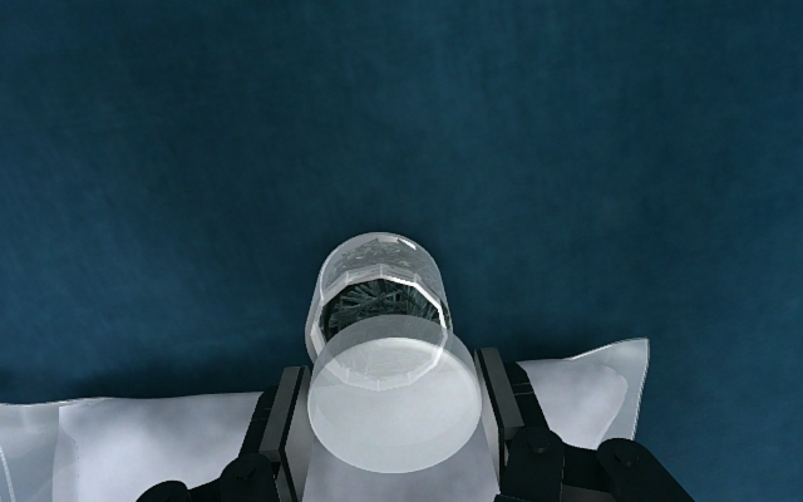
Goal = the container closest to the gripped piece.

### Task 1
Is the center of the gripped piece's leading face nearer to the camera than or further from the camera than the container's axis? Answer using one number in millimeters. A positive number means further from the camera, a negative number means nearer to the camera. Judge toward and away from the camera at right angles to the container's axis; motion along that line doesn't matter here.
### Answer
9.0
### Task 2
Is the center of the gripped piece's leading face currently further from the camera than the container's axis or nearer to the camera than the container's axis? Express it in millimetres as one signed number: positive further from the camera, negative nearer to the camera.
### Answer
9.0
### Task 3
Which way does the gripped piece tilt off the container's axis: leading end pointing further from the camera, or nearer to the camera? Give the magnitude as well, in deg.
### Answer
1° nearer
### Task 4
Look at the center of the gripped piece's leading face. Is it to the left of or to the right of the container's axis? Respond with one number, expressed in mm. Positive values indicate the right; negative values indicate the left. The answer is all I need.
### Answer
4.8
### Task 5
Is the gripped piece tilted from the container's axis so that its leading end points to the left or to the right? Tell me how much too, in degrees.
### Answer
0°
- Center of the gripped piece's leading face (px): [394, 384]
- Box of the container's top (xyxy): [311, 276, 445, 389]
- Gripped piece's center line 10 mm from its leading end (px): [395, 405]
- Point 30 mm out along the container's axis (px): [379, 392]
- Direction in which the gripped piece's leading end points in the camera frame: [-0.03, -0.42, 0.91]
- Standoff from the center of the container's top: 15.4 mm
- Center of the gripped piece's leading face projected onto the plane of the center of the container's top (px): [393, 357]
